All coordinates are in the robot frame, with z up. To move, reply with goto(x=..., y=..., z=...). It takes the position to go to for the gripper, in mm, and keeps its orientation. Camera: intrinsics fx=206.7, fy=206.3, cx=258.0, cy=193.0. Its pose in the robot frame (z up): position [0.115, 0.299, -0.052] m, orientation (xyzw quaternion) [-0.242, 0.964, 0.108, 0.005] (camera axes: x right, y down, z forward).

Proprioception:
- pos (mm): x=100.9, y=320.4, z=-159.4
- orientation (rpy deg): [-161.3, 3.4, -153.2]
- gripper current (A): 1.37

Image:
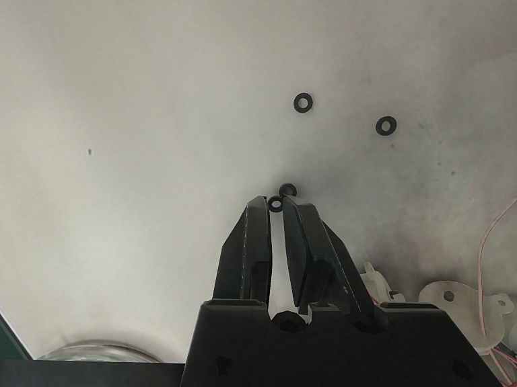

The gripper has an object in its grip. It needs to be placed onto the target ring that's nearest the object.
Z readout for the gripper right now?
-159.4 mm
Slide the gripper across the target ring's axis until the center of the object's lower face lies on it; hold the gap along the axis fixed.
goto(x=97.9, y=312.8, z=-159.4)
